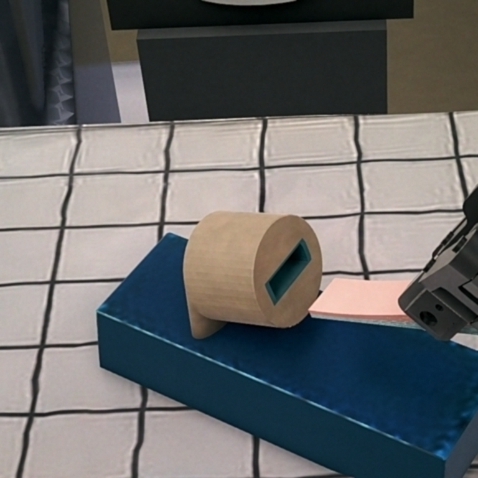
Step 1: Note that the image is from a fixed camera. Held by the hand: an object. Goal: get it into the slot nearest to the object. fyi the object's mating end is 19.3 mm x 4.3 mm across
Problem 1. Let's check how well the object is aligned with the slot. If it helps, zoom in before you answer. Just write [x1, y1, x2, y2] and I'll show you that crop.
[270, 210, 470, 410]
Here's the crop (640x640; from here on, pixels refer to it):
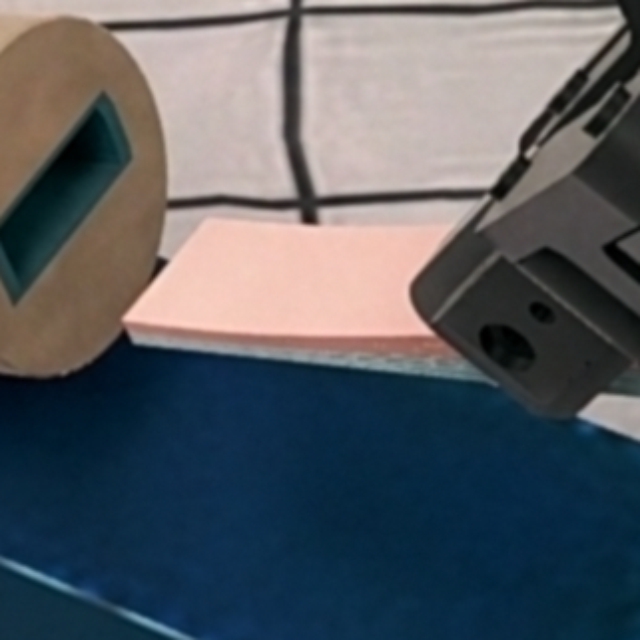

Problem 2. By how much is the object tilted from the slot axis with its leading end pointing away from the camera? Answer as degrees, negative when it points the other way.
3

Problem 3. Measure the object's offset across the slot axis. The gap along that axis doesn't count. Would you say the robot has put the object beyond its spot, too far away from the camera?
No

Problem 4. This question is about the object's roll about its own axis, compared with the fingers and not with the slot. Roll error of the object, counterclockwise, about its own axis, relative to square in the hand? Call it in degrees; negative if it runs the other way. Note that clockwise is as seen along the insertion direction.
0

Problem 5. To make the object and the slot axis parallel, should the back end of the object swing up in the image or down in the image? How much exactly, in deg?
Down, 3°

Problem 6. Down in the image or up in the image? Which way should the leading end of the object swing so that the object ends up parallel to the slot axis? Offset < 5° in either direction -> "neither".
neither

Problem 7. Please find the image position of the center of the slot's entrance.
(60, 196)

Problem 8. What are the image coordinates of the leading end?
(169, 280)

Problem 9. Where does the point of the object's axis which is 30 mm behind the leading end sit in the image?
(380, 289)

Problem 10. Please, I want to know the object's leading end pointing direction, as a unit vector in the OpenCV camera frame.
[-0.74, 0.00, 0.68]

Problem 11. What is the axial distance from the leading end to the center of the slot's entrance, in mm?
18 mm

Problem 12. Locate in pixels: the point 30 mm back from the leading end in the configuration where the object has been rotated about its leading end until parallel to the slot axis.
(387, 302)

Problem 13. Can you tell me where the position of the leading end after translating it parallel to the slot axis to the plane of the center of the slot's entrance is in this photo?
(46, 267)
